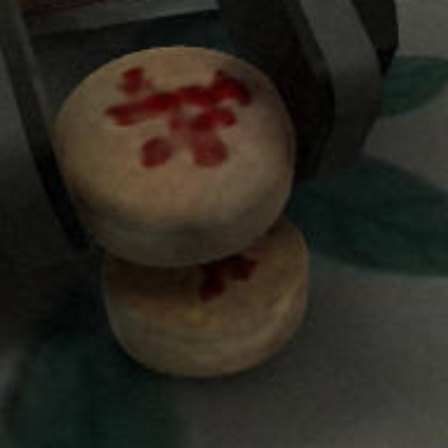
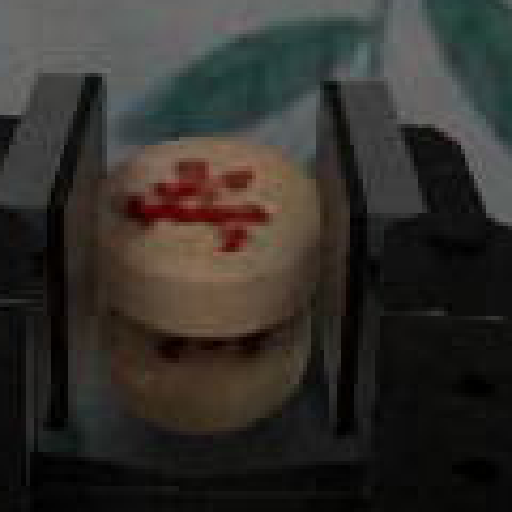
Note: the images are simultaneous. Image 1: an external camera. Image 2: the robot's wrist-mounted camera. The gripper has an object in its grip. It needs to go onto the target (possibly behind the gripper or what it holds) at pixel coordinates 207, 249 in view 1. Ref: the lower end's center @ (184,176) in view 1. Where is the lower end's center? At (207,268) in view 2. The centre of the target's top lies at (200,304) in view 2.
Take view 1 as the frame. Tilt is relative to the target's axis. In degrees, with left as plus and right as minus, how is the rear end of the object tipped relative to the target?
+2°

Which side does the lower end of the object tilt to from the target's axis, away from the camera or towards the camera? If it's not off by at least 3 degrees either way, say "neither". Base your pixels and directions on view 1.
Away

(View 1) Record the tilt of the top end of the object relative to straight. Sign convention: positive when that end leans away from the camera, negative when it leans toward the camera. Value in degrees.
-17°

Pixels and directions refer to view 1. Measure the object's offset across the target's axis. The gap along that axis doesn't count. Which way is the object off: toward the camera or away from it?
Away from the camera, 1.6 mm.
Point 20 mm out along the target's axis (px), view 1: (200,107)
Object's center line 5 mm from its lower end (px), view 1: (180,149)
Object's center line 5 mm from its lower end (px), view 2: (208,232)
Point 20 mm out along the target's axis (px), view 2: (182,197)
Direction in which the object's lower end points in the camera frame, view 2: [0.01, 0.83, 0.56]
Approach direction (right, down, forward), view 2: [0.12, 0.63, 0.76]
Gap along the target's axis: 10.0 mm
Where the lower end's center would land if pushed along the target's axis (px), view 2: (215,319)
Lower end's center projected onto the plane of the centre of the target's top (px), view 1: (188,242)

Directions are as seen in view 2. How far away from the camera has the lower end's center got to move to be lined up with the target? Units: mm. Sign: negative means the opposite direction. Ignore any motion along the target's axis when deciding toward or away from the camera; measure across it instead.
2.3

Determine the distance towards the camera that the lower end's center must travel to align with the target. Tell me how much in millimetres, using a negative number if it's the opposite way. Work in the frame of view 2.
-2.3
